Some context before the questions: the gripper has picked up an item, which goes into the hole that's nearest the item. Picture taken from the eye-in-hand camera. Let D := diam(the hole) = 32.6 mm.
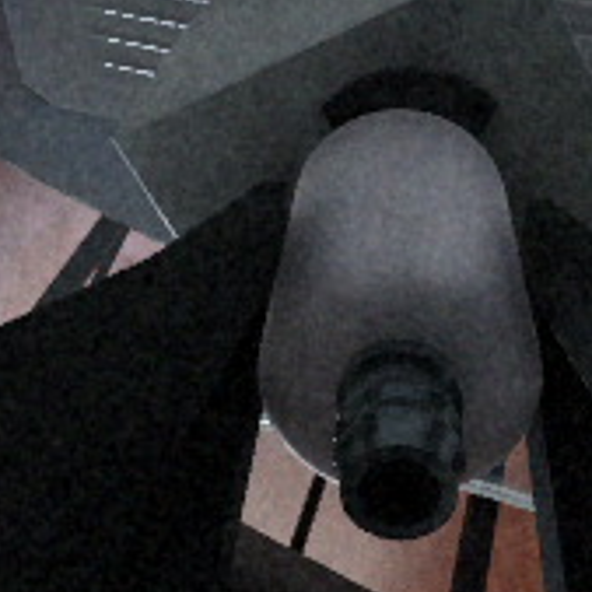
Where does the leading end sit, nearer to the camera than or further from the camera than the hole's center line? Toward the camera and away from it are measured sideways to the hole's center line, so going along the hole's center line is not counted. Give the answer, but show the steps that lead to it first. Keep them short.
Leading end at (400, 200), hole at (411, 169)
Gap along the axis ≈ 1.2 mm
Pushed straight in, it lands at (400, 196)
Its miss has a component of 26.2 px further from the camera
Scale that way ≈ 6.08 px/mm
Offset = 26.2 / 6.08 = 4.3 mm
Answer: Further
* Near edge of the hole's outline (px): (409, 65)
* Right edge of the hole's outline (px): (523, 167)
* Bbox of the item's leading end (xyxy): [297, 106, 502, 289]
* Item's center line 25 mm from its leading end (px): (399, 311)
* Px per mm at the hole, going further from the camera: 6.1
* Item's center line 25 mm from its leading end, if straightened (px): (401, 313)
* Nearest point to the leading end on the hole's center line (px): (412, 174)
